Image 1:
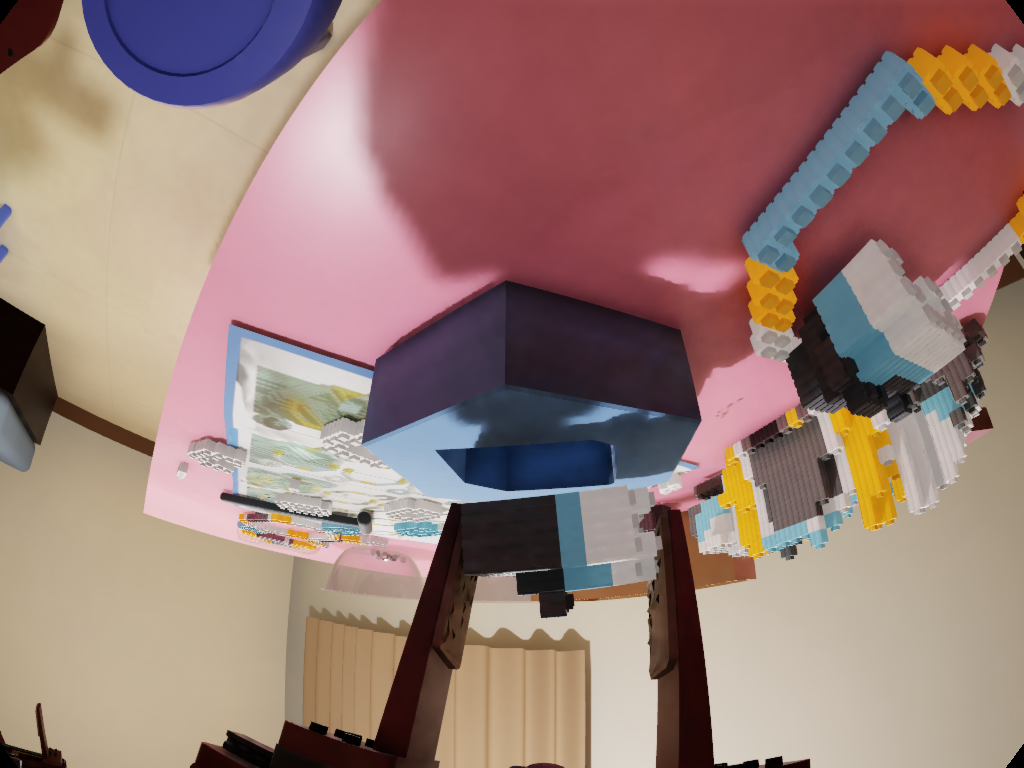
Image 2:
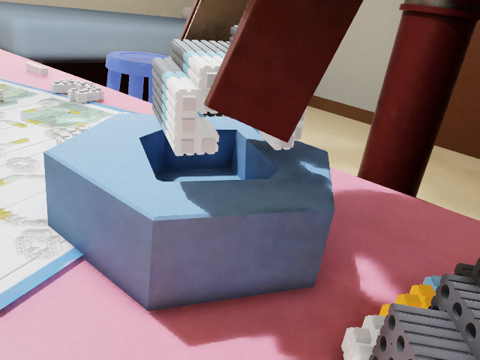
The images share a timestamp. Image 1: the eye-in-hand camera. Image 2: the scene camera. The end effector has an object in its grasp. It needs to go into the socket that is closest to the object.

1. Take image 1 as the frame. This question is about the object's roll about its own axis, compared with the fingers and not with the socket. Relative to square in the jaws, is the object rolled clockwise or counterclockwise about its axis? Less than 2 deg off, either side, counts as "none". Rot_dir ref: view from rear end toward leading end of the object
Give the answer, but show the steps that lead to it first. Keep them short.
Across its leading end, its midline runs from [480, 515] to [646, 495]
Square in the fingers, that would run from [479, 515] to [645, 496]
So it's rolled about 1° counterclockwise
=> none
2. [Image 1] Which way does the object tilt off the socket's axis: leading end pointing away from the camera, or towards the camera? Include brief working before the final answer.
If it were straight, the object would be seen about 77° from end-on
It's seen about 80° from end-on
Its rear end leans 80 - 77 = 3° away from the camera, so its leading end points towards the camera
=> Towards
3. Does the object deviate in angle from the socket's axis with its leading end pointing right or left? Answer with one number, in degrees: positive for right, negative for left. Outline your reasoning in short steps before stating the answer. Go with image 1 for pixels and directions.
Leading end at [562, 507]
20 mm back along its center line: [569, 578]
If it were straight, that would be at [565, 578]
The difference has a component of 4.6 px right
At about 3.76 px/mm, that's 4.6 / 3.76 = 1.2 mm
Its rear end leans asin(1.2 / 20) = 3° that way, so its leading end points left
=> -3
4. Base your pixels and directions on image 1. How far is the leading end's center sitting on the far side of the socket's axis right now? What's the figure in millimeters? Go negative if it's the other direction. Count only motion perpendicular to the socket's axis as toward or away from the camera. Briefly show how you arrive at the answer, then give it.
Image 1: leading end at [562, 507], socket at [535, 470]
Image 2: leading end at [221, 123], socket at [205, 150]
Let g be the gap along the axis, d the offset away from image 1's camera, and s the offset to the right in image 1
s ≈ 7.3 mm
In image 1 it looks 10.5 mm out along the axis: 0.95 g + 0.32 d - 0.01 s = 10.5
In image 2 it looks 4.4 mm across the axis (right is positive): -0.97 d + 0.24 s = 4.4
Solving: g = 12.0 mm, d = -2.7 mm
=> -2.7
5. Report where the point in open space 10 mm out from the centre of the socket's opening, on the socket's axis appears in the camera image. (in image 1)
[536, 503]
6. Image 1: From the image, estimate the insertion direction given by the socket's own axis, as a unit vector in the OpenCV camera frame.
[0.00, -0.87, 0.50]
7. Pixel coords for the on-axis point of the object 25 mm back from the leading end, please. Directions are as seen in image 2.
[228, 42]
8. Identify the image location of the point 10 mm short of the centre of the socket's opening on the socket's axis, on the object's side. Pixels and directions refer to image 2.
[208, 122]
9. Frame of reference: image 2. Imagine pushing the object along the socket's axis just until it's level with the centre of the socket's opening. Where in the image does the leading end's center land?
[217, 158]
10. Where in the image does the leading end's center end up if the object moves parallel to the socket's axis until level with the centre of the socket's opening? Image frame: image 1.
[560, 466]
